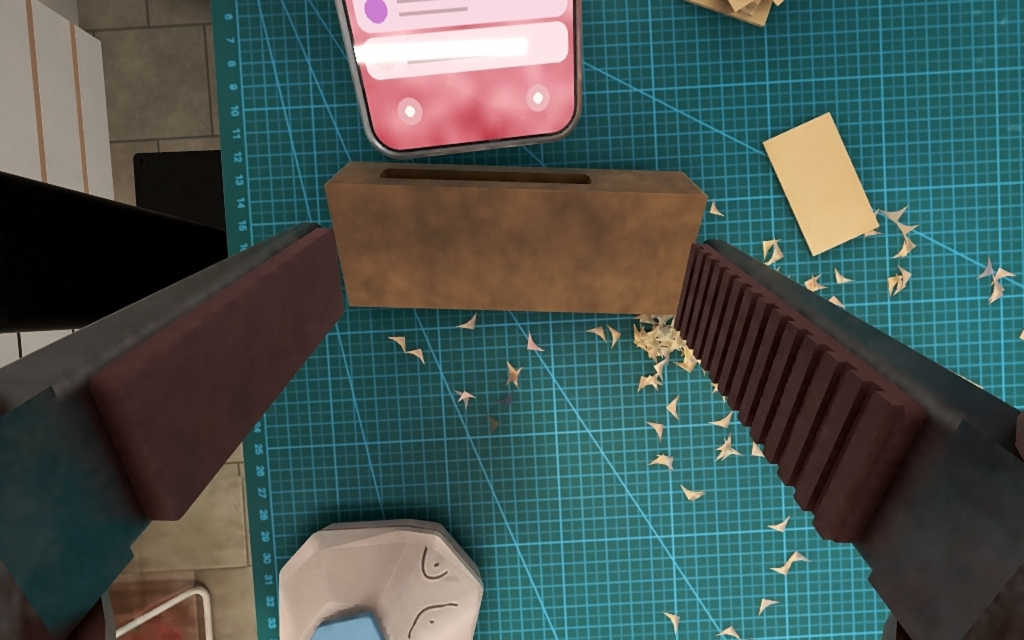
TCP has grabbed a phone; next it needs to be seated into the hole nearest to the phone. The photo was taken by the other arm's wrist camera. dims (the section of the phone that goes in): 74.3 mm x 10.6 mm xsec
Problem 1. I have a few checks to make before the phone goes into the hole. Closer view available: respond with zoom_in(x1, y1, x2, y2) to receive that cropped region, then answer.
zoom_in(280, 0, 690, 410)
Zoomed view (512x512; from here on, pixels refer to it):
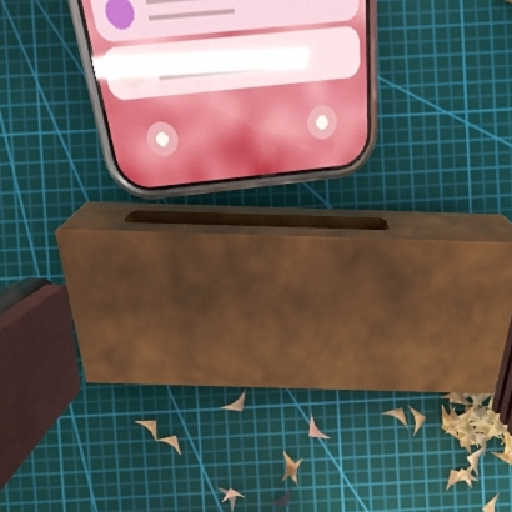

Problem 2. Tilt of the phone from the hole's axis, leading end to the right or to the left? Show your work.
Leading end at (247, 186)
30 mm back along its center line: (233, 64)
If it were straight, that would be at (245, 64)
The difference has a component of 12.4 px to the left
At about 3.92 px/mm, that's 12.4 / 3.92 = 3.2 mm
Its rear end leans asin(3.2 / 30) = 6° that way, so its leading end points to the right
Answer: Right

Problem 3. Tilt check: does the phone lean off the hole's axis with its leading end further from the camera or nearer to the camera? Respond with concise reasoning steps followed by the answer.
If it were straight, the phone would be seen about 76° from end-on
It's seen about 82° from end-on
Its rear end leans 82 - 76 = 6° further from the camera, so its leading end points nearer to the camera
Answer: Nearer

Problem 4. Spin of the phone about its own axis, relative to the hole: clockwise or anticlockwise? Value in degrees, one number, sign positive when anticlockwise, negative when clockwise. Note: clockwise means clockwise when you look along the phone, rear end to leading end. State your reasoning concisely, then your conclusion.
Across its leading end, its midline runs from (136, 199) to (354, 174)
Matched to the hole, that would run from (139, 195) to (357, 177)
So it's rolled about 10° anticlockwise
Answer: +10

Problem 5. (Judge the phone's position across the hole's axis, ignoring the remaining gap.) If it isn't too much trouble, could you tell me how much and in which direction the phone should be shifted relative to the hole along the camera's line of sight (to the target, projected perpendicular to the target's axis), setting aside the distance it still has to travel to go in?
2.6 mm toward the camera
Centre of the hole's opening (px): (257, 219)
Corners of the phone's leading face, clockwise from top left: (138, 195), (349, 172), (359, 177), (135, 202)
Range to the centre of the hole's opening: 17.2 cm
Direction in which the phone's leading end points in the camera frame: [0.08, 0.87, 0.49]
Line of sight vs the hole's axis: 73°
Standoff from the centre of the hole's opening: 8.6 mm
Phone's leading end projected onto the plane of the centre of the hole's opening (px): (247, 217)
